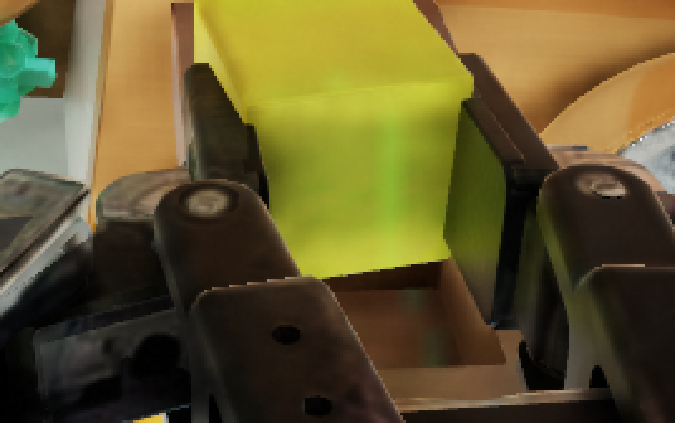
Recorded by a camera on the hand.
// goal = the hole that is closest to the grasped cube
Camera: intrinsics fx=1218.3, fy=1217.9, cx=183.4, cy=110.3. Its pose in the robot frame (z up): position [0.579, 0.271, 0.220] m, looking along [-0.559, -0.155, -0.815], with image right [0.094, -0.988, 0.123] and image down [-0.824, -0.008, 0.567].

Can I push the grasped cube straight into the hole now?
Not yet. Twist the grasped cube 9 degrees clockwise, as seen from its back end. Shift the grasped cube 8 mm right. Then slide it straight in.

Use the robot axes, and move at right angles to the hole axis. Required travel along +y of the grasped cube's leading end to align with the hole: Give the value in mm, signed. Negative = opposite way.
-8

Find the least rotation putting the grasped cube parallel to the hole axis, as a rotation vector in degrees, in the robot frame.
[0, -2, -1]

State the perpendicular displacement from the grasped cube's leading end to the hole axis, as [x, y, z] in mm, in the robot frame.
[0.7, -7.7, 2.1]

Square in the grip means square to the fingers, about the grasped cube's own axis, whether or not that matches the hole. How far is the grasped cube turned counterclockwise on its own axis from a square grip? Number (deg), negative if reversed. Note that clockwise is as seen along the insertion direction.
9
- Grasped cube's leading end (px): (316, 213)
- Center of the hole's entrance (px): (364, 285)
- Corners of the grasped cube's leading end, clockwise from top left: (195, 170), (380, 144), (452, 260), (242, 293)
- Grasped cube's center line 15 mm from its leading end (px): (321, 126)
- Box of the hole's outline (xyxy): [240, 210, 507, 374]
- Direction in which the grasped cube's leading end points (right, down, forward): [0.02, 0.84, 0.54]
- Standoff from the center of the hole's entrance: 13 mm
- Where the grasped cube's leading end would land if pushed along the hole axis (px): (311, 280)
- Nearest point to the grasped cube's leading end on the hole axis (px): (372, 218)
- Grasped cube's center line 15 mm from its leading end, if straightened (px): (323, 129)
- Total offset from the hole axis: 8 mm
